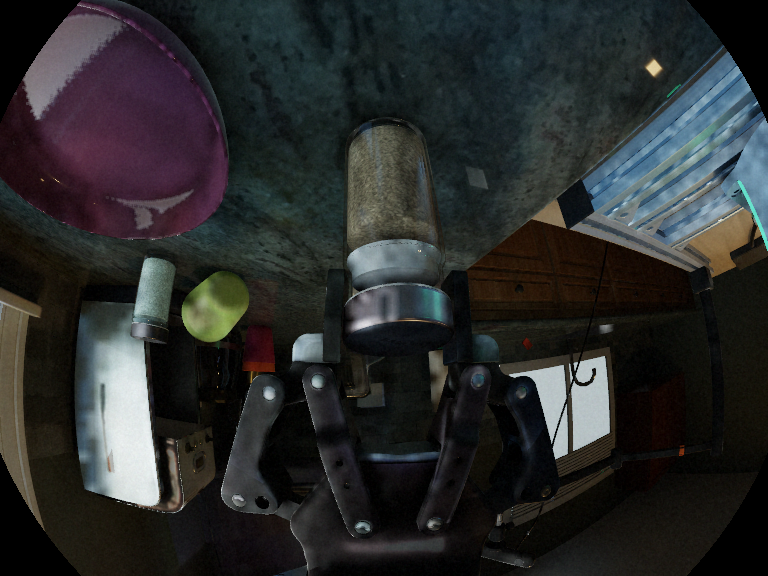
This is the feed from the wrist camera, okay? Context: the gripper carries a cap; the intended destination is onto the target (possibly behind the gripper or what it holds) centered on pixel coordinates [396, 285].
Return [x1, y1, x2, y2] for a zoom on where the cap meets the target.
[330, 220, 490, 380]
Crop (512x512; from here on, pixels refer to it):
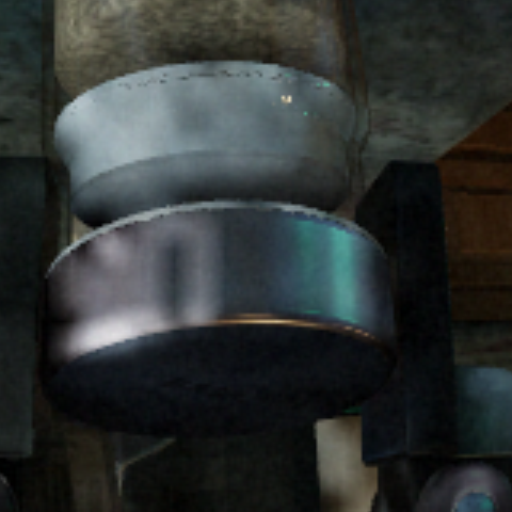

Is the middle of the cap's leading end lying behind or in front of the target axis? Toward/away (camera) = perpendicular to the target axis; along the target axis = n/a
behind

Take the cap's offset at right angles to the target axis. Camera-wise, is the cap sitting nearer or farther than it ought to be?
farther

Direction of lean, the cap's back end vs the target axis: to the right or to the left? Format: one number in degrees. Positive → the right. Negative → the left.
0.9

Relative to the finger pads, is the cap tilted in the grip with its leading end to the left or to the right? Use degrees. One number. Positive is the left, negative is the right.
2.8

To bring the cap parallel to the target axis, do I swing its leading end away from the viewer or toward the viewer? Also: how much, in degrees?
toward, 11.8 degrees

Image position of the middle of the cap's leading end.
[216, 286]

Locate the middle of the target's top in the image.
[211, 210]

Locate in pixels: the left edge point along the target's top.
[57, 220]

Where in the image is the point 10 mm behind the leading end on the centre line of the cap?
[222, 357]

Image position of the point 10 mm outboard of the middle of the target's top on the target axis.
[216, 285]

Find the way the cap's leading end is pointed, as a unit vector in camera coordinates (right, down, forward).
[-0.05, -0.87, 0.50]

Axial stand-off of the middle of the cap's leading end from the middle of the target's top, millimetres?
9 mm

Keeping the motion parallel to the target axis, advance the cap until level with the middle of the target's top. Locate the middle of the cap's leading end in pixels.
[212, 218]

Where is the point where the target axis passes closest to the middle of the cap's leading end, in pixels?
[215, 280]
